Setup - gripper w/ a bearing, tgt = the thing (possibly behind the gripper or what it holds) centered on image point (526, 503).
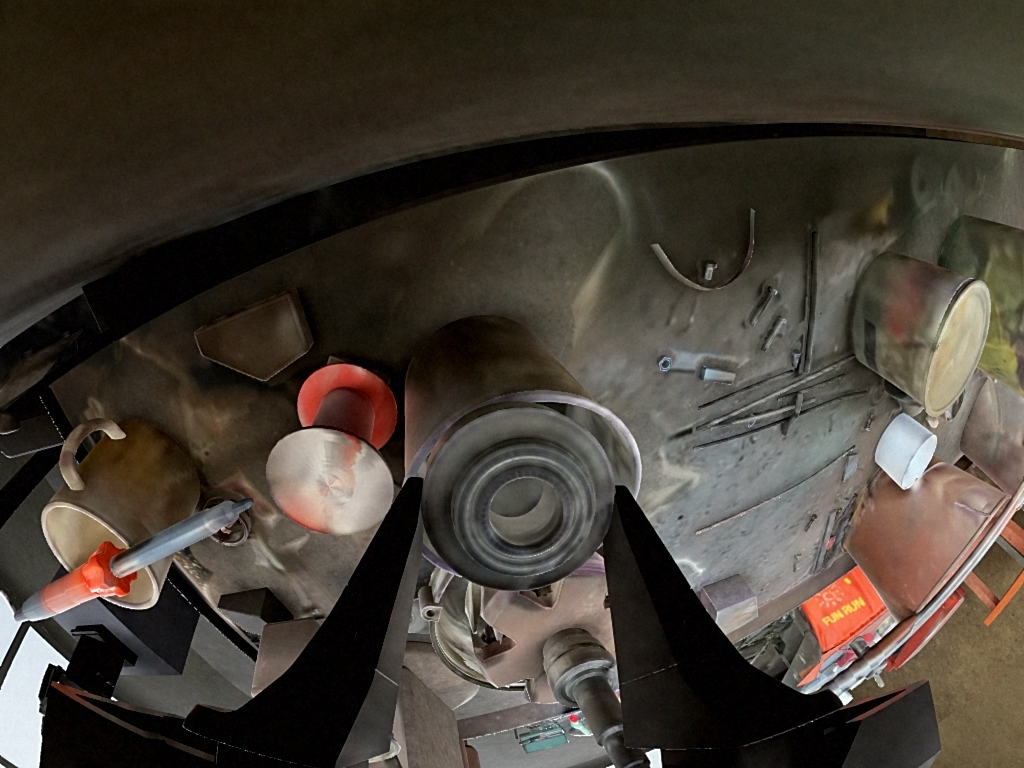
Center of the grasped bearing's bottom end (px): (512, 488)
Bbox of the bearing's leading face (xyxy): [423, 401, 596, 566]
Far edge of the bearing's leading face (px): (540, 561)
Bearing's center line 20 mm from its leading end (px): (524, 511)
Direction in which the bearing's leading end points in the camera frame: [-0.14, -0.05, 0.99]
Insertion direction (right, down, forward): [-0.20, -0.42, 0.89]
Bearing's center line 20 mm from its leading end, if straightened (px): (529, 537)
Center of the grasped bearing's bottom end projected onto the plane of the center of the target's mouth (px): (499, 449)

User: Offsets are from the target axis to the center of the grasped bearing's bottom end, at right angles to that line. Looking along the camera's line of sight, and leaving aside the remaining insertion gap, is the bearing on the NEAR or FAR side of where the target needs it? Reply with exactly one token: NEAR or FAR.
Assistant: NEAR

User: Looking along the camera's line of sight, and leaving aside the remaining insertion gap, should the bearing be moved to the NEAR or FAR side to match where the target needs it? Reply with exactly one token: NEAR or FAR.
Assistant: FAR

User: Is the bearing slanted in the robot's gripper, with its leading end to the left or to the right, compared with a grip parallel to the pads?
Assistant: Left

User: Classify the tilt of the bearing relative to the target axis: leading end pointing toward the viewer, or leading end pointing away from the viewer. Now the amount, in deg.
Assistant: Away, 22°
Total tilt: 22°
